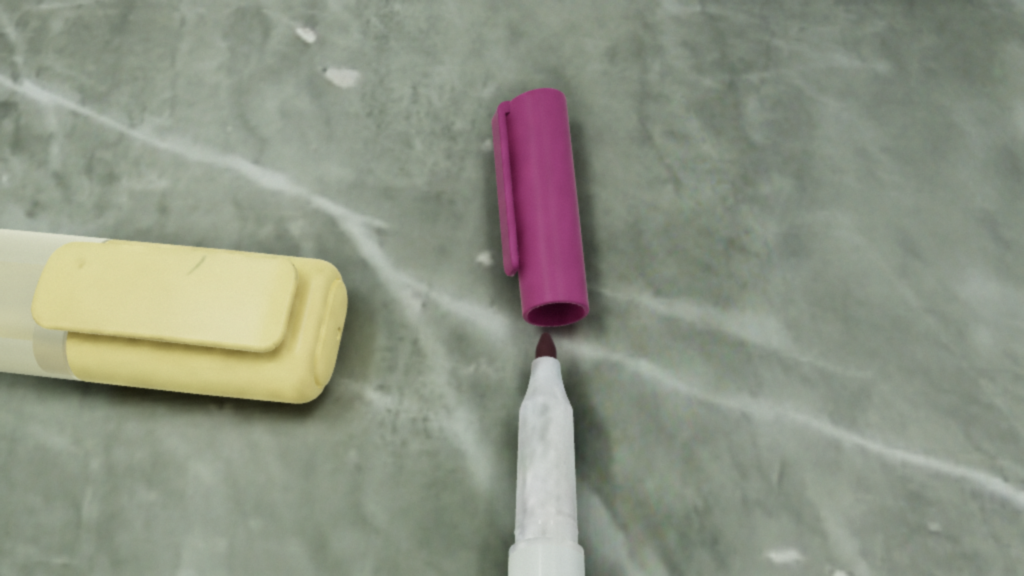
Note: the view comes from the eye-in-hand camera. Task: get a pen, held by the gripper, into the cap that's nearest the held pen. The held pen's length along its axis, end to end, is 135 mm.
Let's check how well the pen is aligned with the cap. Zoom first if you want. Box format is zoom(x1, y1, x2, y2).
zoom(370, 236, 710, 576)
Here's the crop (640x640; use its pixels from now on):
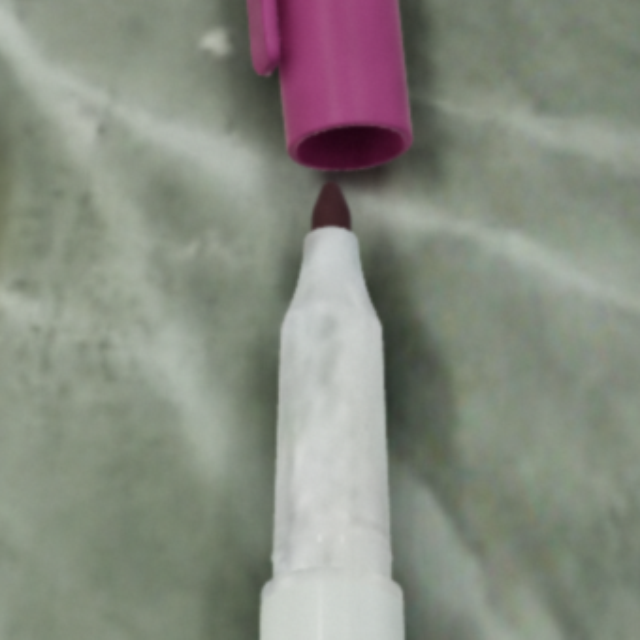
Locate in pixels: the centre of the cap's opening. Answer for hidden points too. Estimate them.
(350, 147)
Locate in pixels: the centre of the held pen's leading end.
(331, 183)
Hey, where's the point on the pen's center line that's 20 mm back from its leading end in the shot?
(331, 400)
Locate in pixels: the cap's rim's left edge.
(295, 153)
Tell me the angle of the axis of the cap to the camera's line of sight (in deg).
67
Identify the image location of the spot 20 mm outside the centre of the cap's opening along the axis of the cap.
(374, 374)
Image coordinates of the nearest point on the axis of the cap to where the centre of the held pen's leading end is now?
(355, 196)
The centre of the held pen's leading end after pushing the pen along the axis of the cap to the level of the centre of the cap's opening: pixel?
(326, 134)
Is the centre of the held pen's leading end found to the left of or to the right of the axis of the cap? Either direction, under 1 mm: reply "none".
left
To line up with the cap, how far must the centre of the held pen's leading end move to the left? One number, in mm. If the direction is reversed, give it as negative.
-2
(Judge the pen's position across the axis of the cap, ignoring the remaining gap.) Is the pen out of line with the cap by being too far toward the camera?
Yes
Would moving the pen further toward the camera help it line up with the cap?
No
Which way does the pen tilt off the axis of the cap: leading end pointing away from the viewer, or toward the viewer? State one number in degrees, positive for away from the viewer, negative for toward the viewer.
14
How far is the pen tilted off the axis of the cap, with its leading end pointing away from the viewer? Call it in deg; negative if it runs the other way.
14
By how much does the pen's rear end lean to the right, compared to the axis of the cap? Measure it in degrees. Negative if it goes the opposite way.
-4
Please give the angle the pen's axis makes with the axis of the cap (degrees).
14
